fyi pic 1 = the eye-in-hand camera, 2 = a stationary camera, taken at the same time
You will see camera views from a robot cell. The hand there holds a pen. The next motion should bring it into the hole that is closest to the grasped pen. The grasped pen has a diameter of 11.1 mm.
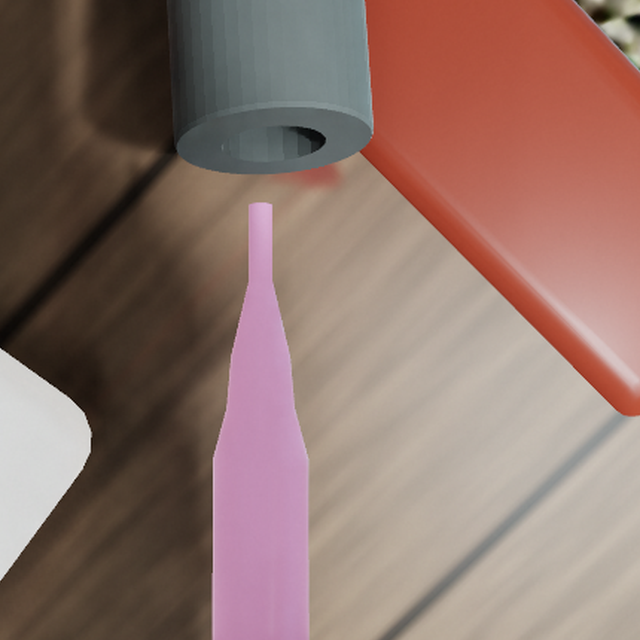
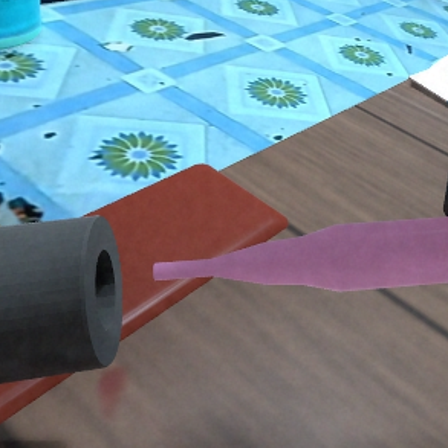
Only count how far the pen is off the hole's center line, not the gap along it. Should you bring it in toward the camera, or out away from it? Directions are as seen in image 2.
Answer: Out away from it
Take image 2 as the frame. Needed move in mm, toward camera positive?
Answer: -5.0 mm
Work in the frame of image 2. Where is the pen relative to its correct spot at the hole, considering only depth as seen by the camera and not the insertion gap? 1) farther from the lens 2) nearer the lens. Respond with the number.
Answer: 2
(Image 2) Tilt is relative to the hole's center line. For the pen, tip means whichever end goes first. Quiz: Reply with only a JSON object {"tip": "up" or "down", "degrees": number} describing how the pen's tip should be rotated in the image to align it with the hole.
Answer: {"tip": "down", "degrees": 3}
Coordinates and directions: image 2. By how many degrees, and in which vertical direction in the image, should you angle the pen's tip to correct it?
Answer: 3° down
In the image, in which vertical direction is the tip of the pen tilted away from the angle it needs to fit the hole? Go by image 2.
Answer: Up
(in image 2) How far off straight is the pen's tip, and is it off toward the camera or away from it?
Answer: 2°, away from the camera
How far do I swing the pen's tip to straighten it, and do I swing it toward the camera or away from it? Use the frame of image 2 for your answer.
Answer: 2°, toward the camera
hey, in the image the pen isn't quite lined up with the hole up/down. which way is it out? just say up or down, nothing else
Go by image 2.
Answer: up
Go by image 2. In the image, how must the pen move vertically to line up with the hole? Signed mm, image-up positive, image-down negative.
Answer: -1.7 mm
